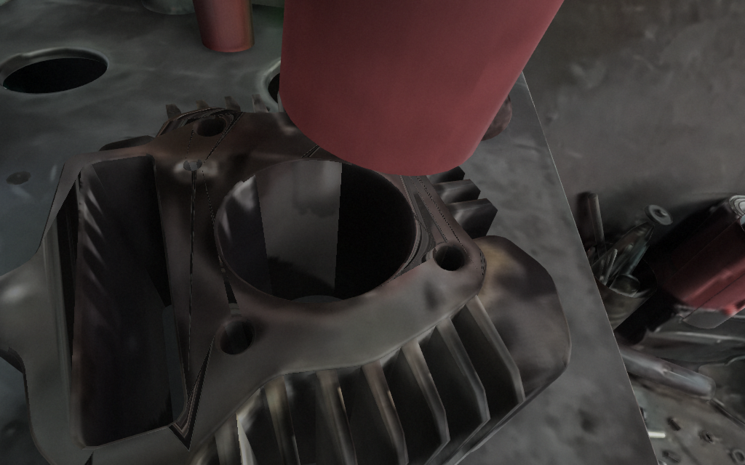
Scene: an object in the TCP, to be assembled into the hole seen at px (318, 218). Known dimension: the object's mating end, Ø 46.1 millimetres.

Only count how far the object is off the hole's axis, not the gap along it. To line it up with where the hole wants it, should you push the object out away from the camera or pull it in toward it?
Pull in
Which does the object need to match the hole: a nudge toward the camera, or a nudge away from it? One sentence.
It needs a nudge toward the camera.
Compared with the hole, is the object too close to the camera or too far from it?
Too far
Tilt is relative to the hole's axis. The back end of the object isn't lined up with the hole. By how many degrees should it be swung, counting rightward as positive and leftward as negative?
-8.2°
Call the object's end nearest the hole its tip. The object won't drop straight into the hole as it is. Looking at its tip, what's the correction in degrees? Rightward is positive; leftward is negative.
+8.2°
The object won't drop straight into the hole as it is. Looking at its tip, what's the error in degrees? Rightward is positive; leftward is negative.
-8.2°
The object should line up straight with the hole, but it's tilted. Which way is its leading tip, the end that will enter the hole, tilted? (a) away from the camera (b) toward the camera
a
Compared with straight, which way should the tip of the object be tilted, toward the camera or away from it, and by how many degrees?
Toward the camera, 3.8°
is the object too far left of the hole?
no
